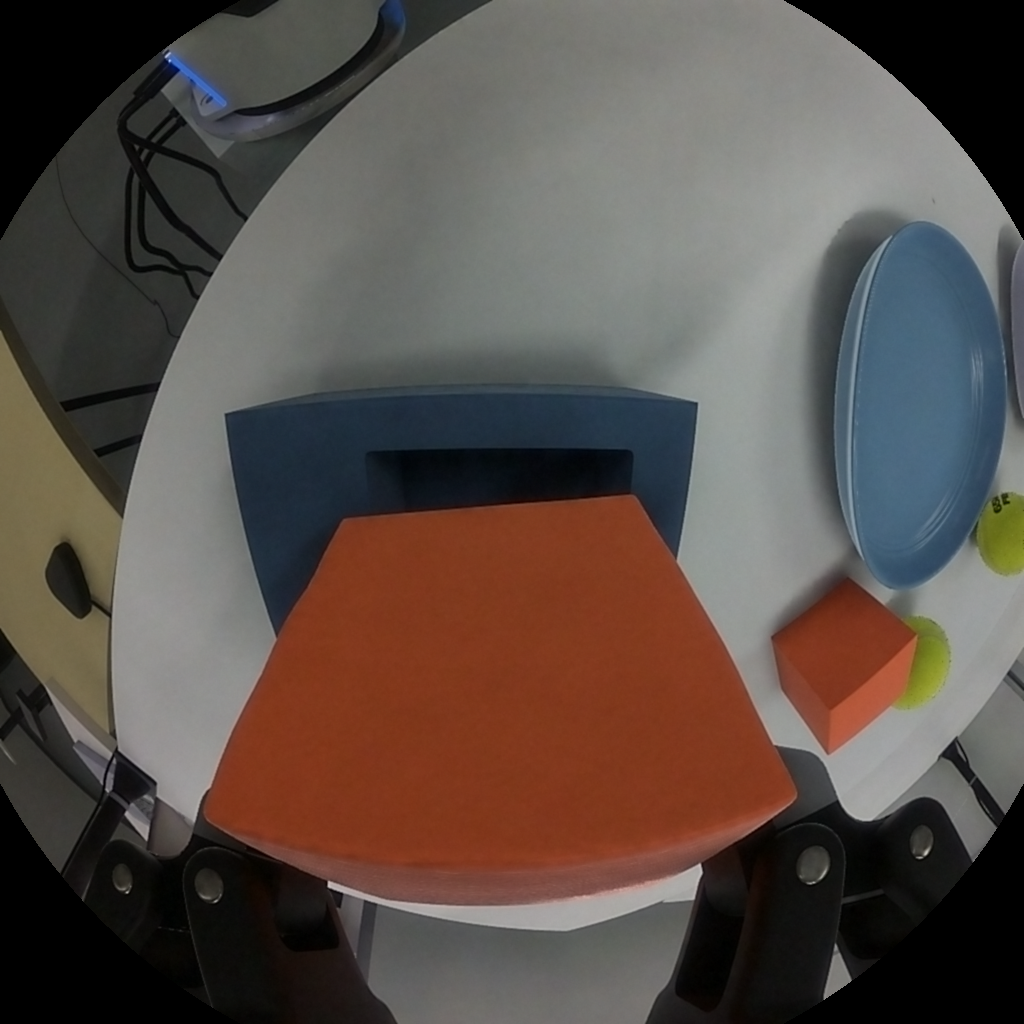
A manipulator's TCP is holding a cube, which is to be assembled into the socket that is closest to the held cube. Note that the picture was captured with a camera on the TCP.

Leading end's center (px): (499, 618)
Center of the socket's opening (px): (500, 577)
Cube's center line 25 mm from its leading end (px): (502, 707)
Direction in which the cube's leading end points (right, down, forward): [-0.04, -0.50, 0.86]
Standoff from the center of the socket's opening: 6.8 mm
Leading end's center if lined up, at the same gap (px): (500, 592)
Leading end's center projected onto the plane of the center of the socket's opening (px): (499, 602)
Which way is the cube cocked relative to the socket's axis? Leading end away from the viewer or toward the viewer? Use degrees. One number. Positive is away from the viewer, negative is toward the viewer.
-10
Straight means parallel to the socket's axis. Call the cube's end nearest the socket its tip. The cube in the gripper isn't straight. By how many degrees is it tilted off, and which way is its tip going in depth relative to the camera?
10°, tip toward the camera
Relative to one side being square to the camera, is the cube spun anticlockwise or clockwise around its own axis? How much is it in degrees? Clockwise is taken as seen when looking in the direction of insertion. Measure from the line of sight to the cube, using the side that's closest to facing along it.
4 degrees anticlockwise
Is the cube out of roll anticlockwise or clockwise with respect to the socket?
Anticlockwise
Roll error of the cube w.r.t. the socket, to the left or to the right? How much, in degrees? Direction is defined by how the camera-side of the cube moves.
5 degrees left
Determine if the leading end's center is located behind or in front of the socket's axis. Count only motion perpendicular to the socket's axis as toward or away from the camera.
Behind
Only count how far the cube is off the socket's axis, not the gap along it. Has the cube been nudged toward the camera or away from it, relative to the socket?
Away from it
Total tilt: 10 degrees
